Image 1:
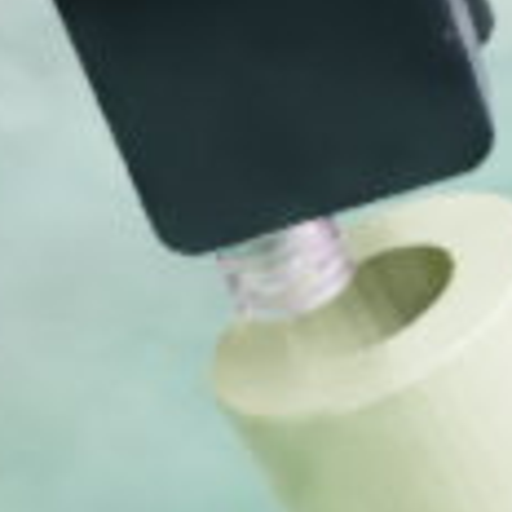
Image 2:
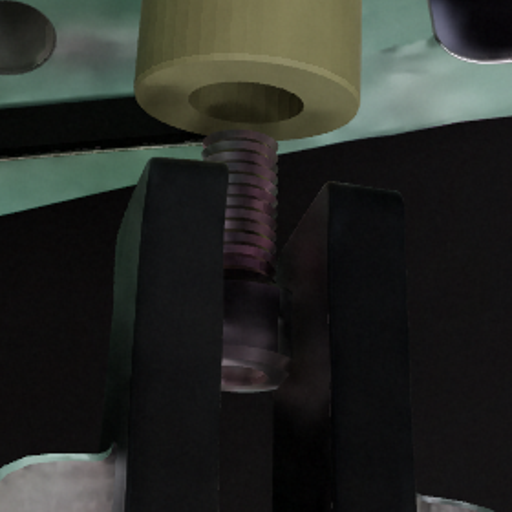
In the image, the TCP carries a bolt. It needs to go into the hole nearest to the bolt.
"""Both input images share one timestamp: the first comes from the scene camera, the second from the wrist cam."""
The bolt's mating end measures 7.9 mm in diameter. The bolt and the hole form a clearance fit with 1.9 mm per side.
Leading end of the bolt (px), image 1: (296, 285)
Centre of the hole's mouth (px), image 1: (370, 301)
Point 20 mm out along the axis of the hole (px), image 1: (229, 47)
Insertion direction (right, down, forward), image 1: [0.39, 0.82, 0.41]
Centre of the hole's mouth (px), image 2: (245, 103)
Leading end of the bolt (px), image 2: (240, 145)
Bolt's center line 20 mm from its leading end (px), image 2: (233, 338)
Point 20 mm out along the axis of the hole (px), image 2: (235, 299)
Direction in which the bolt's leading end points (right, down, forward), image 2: [0.08, -0.84, 0.54]
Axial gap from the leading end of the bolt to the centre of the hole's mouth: 3 mm
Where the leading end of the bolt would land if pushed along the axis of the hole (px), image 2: (241, 115)
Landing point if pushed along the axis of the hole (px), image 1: (319, 326)
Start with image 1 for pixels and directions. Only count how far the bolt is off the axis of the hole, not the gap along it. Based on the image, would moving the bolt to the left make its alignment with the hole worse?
Yes
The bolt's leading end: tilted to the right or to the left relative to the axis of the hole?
Left
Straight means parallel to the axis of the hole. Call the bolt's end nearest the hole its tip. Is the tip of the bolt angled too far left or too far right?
Too far left
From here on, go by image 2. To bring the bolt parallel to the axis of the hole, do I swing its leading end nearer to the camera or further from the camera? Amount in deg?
Nearer, 5 degrees
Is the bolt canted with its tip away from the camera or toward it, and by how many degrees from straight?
Tip away from the camera, 5°
